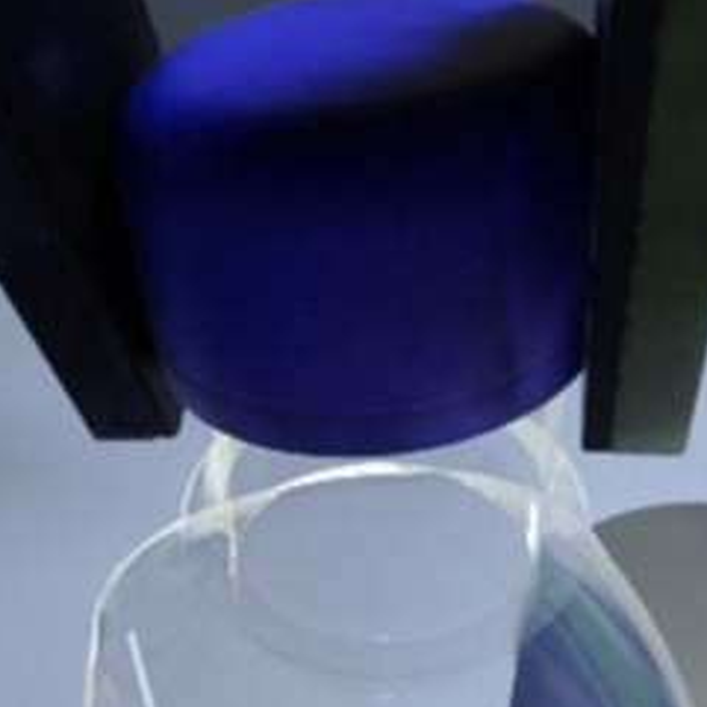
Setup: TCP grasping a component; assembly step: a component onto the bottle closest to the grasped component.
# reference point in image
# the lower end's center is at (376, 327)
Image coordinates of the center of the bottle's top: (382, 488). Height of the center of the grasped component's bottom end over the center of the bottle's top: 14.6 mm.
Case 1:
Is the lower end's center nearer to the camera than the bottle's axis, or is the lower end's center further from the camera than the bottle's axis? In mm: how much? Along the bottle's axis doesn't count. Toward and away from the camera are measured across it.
Further, 1.6 mm

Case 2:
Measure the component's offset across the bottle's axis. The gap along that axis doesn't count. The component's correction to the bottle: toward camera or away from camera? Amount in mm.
Toward camera, 1.6 mm.

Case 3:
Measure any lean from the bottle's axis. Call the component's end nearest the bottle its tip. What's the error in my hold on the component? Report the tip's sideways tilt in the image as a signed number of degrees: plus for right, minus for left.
5°

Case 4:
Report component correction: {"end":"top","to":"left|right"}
{"end":"top","to":"right"}

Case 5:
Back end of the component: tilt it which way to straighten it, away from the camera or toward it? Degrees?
Toward the camera, 4°

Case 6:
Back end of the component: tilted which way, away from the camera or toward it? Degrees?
Away from the camera, 4°

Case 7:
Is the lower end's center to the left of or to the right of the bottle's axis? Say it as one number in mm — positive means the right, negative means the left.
-0.6

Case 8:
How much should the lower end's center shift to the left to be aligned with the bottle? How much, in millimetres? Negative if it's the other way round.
-0.6

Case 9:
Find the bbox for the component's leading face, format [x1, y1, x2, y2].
[165, 226, 601, 462]

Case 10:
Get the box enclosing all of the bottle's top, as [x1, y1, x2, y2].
[197, 373, 575, 637]

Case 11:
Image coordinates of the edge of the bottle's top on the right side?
(575, 490)

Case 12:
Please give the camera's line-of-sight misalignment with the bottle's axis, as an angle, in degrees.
45°

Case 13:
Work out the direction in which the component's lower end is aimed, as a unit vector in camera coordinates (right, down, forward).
[0.15, 0.75, 0.65]

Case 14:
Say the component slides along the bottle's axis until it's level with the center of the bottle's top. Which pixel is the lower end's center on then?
(375, 475)
